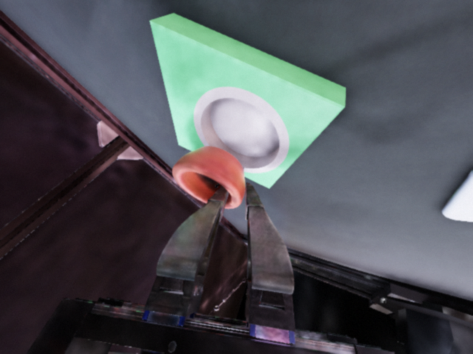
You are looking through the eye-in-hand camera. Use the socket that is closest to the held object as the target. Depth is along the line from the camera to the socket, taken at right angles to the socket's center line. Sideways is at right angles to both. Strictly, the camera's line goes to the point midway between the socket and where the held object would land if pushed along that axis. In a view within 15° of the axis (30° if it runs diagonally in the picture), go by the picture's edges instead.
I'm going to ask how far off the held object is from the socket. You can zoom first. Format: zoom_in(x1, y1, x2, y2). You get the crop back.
zoom_in(140, 80, 320, 260)
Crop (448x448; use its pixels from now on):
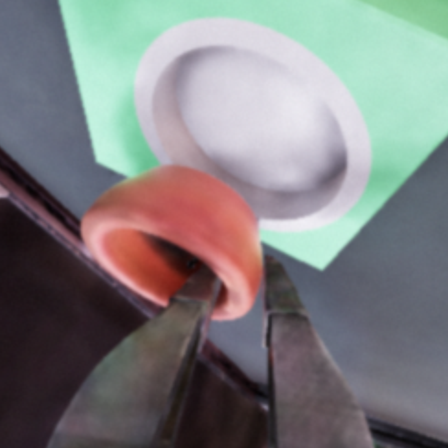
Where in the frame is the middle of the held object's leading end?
(199,212)
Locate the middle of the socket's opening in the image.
(243,150)
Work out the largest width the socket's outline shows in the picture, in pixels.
214
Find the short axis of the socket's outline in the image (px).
151
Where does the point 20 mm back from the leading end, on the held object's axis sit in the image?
(178,250)
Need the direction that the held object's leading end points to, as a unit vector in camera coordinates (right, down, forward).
[0.35, -0.77, 0.53]
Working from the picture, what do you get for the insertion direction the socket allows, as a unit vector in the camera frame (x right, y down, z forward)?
[0.40, -0.76, 0.51]
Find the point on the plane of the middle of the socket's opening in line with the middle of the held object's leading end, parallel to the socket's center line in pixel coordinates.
(210,196)
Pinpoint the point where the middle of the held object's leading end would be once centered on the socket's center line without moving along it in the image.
(231,169)
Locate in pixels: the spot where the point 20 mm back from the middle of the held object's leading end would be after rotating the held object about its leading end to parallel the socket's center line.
(176,249)
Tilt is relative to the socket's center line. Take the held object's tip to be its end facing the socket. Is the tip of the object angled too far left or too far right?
Too far left
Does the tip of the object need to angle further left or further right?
Further right
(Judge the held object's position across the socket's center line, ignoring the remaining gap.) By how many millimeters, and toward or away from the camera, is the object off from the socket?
35 mm away from the camera.
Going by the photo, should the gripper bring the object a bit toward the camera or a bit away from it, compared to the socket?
A bit toward the camera, 35 mm.
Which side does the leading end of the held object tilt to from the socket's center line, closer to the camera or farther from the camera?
farther
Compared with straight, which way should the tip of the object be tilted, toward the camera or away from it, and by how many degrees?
Toward the camera, 2°
